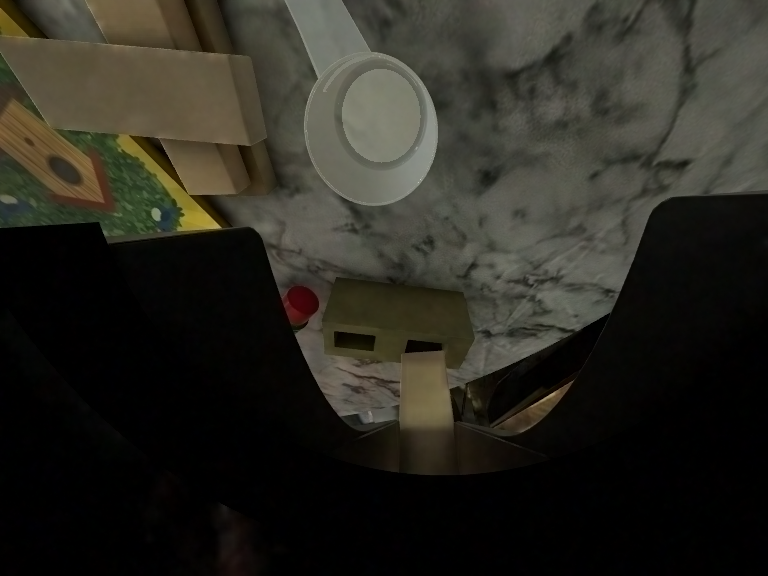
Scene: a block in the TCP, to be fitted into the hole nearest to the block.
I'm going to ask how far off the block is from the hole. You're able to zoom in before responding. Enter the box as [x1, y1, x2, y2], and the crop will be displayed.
[280, 300, 520, 540]
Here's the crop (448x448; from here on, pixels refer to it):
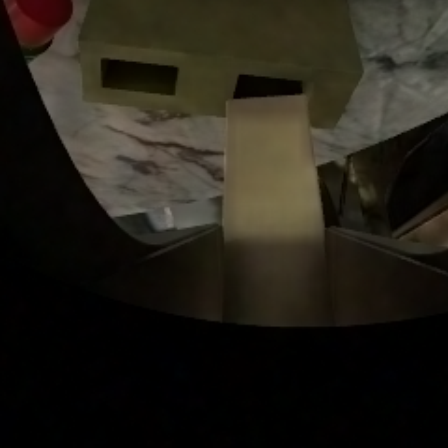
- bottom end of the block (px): (268, 111)
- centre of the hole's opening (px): (272, 92)
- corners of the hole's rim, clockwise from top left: (238, 73), (316, 82), (304, 110), (231, 102)
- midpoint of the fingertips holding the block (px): (267, 243)
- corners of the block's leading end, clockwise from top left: (226, 98), (305, 92), (309, 124), (233, 129)
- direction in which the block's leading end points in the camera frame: [0.08, -0.56, 0.82]
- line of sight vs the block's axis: 49.6°
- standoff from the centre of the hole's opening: 1.20 cm
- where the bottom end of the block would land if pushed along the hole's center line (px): (266, 81)
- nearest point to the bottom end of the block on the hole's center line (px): (275, 122)
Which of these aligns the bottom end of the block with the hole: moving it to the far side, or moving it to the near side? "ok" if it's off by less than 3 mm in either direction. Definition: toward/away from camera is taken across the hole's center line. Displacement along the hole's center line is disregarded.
far side
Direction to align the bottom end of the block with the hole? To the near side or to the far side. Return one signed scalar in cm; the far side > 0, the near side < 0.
0.65
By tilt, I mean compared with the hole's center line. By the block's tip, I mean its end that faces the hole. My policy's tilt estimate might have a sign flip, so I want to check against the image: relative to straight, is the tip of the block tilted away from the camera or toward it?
The tip is tilted away from the camera.
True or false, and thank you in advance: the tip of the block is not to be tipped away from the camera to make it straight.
True
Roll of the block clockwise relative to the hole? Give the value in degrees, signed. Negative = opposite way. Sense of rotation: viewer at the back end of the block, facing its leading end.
-17.2
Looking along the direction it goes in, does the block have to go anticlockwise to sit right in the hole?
No
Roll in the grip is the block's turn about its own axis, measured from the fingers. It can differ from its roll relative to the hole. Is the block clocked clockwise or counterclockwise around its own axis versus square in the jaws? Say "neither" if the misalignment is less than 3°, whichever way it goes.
counterclockwise
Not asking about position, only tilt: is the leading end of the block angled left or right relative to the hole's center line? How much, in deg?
0.2° right
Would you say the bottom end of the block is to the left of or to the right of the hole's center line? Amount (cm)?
0.20 cm left
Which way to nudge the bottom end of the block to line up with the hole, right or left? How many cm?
0.20 cm right
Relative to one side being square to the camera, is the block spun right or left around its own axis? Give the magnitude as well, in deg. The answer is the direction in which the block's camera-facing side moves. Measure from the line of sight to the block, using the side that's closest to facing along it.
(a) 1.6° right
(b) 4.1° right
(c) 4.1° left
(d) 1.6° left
c
